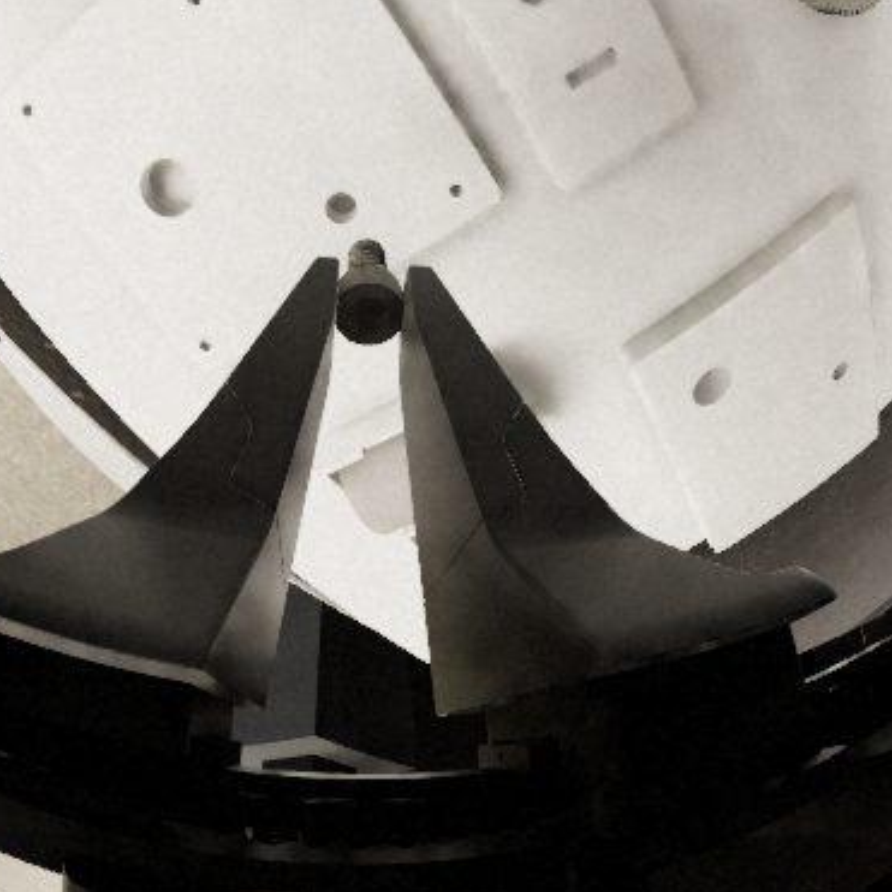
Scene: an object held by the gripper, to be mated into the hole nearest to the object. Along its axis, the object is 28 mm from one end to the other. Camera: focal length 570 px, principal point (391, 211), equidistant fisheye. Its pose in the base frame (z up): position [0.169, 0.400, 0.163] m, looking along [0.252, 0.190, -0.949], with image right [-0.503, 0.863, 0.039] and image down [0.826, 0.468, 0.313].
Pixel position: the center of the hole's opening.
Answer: (341, 208)
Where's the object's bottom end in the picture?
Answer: (366, 255)
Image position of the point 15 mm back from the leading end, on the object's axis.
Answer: (367, 283)
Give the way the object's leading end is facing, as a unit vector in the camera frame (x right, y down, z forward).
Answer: [-0.06, -0.30, 0.95]
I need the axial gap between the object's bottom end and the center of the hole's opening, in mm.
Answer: 33 mm
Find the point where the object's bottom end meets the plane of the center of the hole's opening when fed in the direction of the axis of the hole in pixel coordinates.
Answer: (366, 208)
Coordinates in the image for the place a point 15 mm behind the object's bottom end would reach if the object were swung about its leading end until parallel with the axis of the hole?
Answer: (366, 284)
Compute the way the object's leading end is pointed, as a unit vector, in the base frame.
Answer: [0.02, -0.01, -1.00]
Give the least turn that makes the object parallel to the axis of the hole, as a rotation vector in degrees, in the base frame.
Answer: [1, 1, 0]
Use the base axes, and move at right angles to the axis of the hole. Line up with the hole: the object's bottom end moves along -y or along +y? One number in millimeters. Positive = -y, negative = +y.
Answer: 6
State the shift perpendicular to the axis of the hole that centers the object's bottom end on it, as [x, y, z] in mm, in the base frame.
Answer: [3.5, -6.0, 0.0]
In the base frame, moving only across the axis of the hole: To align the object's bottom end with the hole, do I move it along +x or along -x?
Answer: +x
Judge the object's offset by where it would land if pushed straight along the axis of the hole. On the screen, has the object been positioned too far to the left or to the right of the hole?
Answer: It has been positioned too far to the right.
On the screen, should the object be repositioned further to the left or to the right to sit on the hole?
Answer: It should be repositioned further to the left.
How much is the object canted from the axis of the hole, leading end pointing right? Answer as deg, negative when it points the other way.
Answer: -1
